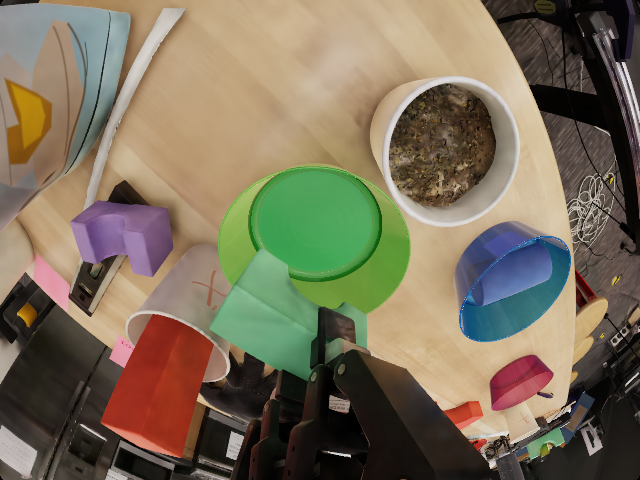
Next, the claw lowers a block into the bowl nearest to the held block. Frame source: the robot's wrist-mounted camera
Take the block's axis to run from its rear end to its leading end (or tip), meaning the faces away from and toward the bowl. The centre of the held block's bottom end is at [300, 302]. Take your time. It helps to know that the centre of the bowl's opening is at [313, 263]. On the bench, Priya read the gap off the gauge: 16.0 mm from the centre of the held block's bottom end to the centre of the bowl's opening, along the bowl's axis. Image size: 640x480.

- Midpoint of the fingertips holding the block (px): [318, 332]
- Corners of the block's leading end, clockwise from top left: [261, 245], [368, 314], [332, 346], [234, 288]
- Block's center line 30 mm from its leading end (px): [289, 337]
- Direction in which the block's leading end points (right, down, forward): [0.13, -0.42, 0.90]
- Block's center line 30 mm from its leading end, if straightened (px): [296, 342]
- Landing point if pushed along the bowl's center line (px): [301, 285]
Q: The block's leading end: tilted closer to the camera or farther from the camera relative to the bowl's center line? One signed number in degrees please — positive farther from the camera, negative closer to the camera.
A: 6
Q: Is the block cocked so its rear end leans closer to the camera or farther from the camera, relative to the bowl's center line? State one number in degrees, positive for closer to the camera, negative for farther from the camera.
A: 6
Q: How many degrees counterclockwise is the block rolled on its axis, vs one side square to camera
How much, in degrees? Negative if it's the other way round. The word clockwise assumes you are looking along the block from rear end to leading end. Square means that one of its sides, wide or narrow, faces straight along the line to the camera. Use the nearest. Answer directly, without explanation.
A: -19
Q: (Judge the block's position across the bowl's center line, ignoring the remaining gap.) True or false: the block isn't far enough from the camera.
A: False
